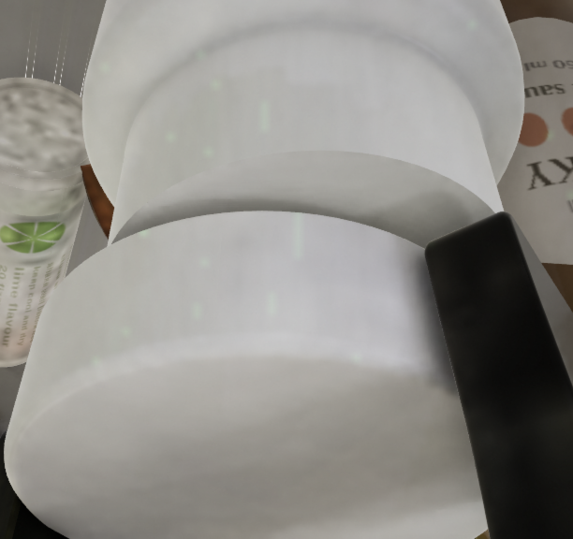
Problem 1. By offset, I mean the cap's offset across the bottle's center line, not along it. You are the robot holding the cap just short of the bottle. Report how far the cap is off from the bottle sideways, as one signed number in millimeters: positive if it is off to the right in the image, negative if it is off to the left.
-4.4 mm
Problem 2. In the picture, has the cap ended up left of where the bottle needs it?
Yes
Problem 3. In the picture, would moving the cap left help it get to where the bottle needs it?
No
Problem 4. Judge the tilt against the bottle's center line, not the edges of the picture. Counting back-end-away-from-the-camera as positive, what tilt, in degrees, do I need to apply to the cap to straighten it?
4 degrees
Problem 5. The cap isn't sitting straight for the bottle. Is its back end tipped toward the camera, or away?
Toward
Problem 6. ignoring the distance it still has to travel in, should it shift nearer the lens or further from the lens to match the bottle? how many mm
nearer the lens, 6.6 mm
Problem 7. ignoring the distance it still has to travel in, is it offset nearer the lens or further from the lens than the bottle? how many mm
further from the lens, 6.6 mm
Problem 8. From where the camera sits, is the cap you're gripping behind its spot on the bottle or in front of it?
Behind
